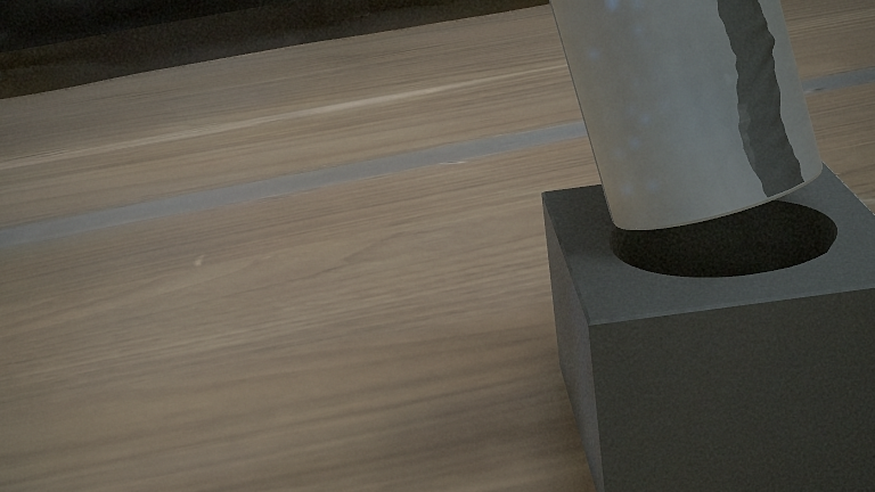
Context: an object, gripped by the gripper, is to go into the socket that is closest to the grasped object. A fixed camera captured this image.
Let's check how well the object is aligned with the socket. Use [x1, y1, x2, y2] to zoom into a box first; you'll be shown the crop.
[425, 0, 875, 450]
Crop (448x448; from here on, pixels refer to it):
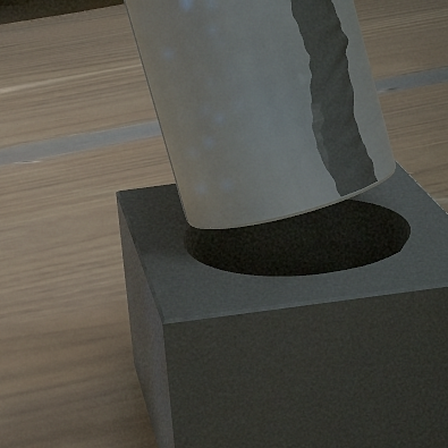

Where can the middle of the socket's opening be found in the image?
[295, 234]

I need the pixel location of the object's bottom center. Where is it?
[289, 197]

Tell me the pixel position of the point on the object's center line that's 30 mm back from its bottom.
[252, 61]

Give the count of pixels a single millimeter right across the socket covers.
4.8

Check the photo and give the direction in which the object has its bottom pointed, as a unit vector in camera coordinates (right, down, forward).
[0.29, 0.94, 0.17]

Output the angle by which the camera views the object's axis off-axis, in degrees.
79 degrees

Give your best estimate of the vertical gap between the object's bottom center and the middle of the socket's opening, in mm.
7 mm

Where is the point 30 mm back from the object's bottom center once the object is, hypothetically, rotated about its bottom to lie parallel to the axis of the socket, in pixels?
[280, 60]

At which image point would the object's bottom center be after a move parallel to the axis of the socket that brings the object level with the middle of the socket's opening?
[291, 229]

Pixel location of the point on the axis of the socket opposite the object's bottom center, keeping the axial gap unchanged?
[293, 201]

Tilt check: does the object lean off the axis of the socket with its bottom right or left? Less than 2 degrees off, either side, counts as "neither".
Right

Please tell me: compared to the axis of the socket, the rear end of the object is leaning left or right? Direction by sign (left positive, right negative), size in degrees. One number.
+11

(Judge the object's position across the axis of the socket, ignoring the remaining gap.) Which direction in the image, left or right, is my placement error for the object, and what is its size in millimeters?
Left, 1 mm

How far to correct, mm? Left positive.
-1 mm

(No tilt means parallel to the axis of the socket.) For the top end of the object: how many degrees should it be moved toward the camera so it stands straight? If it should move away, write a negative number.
+8°

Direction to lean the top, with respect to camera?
Toward the camera.

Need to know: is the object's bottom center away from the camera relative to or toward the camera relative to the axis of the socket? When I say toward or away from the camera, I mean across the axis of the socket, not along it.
Away

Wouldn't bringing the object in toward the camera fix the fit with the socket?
Yes
